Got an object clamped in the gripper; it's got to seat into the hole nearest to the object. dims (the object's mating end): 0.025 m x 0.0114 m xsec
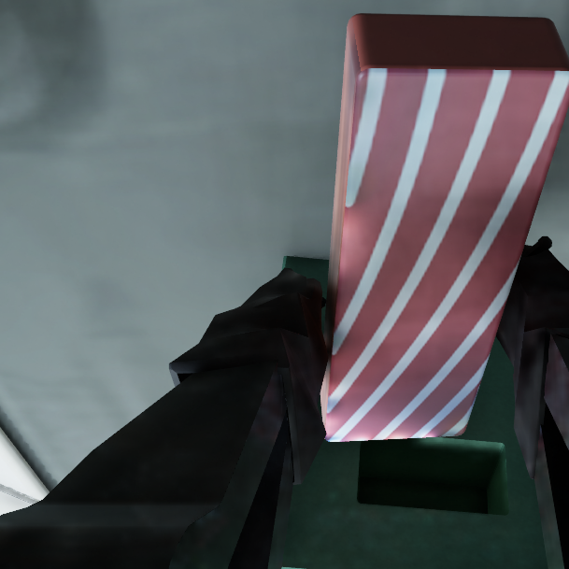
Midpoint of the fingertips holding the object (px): (410, 290)

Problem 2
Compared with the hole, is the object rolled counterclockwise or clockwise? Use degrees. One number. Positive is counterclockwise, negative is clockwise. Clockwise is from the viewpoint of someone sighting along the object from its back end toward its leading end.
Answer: +8.7

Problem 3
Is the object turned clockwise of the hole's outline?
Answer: No.
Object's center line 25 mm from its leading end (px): (407, 325)
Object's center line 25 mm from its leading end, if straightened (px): (408, 326)
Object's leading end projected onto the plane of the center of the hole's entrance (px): (379, 471)

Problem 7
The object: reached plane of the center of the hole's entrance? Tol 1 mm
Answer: No

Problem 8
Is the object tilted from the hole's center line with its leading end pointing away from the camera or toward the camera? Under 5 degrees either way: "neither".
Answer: neither

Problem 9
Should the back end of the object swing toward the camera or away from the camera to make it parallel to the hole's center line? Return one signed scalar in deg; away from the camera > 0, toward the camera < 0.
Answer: -0.8
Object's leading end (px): (391, 412)

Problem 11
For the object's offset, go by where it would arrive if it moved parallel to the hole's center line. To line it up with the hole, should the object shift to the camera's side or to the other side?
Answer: the other side

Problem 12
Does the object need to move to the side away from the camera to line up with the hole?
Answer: Yes
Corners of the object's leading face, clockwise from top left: (319, 389), (453, 383), (464, 437), (323, 443)
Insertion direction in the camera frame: [-0.10, 0.63, 0.77]
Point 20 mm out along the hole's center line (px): (449, 418)
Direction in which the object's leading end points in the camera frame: [-0.09, 0.64, 0.76]
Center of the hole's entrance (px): (433, 472)

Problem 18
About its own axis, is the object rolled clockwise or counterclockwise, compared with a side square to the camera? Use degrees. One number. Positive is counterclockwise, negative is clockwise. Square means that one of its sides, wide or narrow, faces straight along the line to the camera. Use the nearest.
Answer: +16.2

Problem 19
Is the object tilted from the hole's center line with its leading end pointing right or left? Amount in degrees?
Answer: 0.4 degrees right
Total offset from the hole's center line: 10.9 mm
